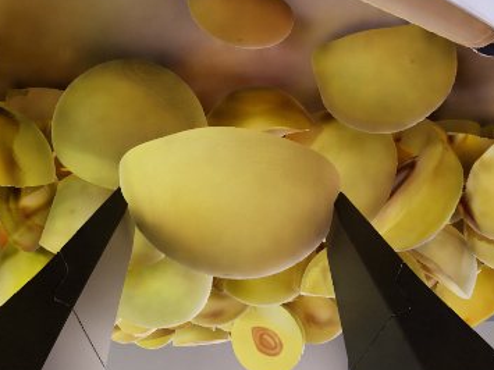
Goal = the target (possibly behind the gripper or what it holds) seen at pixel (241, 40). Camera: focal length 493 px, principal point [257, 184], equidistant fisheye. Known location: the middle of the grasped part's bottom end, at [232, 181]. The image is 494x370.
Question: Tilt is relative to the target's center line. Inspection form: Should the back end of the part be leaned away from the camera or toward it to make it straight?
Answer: The back end should be leaned 11° away from the camera.
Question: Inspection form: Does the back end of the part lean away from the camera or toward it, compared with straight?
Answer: The back end leans 11° toward the camera.
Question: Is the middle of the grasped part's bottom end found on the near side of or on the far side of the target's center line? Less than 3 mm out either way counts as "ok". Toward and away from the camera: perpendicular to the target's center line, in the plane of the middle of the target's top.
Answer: ok
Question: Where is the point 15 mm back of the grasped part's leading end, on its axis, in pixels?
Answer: [233, 228]
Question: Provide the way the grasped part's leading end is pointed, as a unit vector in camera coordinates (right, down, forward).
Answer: [-0.02, -0.91, 0.41]
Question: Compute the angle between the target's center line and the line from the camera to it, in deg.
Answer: 60
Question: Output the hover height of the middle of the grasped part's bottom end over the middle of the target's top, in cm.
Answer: 4.88
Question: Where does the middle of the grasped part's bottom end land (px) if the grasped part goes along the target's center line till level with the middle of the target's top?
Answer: [230, 40]
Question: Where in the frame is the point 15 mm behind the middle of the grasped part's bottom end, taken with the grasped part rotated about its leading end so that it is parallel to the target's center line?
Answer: [234, 230]
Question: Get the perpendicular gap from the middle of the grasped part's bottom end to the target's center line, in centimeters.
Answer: 0.37
